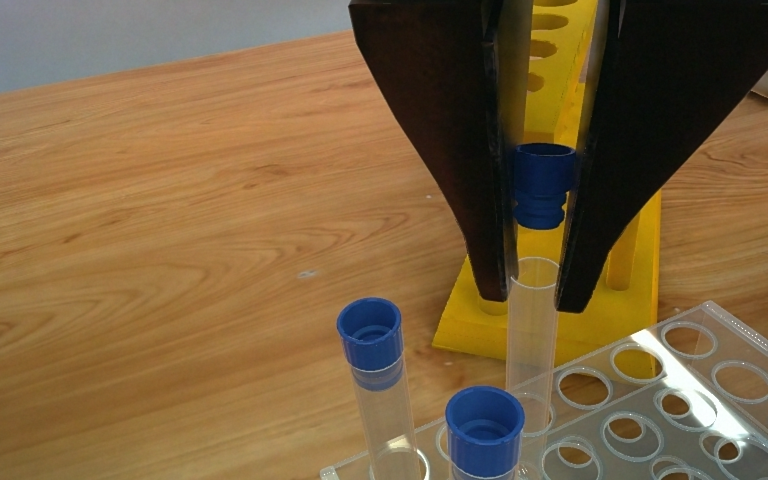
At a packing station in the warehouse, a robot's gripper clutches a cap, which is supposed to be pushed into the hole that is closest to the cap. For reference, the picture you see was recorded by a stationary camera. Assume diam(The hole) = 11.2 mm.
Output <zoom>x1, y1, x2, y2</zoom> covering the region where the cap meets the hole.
<zoom>420, 110, 640, 330</zoom>
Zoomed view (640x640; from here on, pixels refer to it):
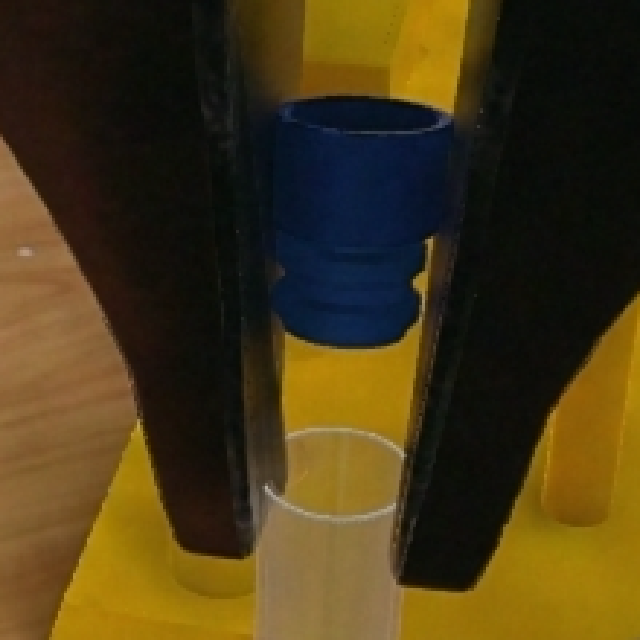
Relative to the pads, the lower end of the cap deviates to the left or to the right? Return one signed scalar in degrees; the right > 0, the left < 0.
0
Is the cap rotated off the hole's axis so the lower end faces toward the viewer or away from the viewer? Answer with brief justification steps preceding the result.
If it were straight, the cap would be seen about 56° from end-on
It's seen about 71° from end-on
Its back end leans 71 - 56 = 15° away from the viewer, so its lower end points toward the viewer
So: Toward
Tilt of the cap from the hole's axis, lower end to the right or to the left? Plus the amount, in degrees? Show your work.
Lower end at (344, 328)
10 mm back along its center line: (355, 202)
If it were straight, that would be at (350, 215)
The difference has a component of 5.0 px to the right
At about 13.9 px/mm, that's 5.0 / 13.9 = 0.4 mm
Its back end leans asin(0.4 / 10) = 2° that way, so its lower end points to the left
So: 2 degrees left
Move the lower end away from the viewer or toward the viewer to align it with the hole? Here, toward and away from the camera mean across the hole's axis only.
Toward
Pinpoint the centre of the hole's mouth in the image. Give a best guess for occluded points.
(335, 472)
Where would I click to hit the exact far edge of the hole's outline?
(338, 429)
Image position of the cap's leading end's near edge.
(343, 353)
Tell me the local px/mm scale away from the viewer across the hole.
7.8
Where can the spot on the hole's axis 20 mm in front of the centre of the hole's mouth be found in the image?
(346, 255)
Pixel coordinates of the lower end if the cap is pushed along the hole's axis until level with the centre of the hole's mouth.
(338, 449)
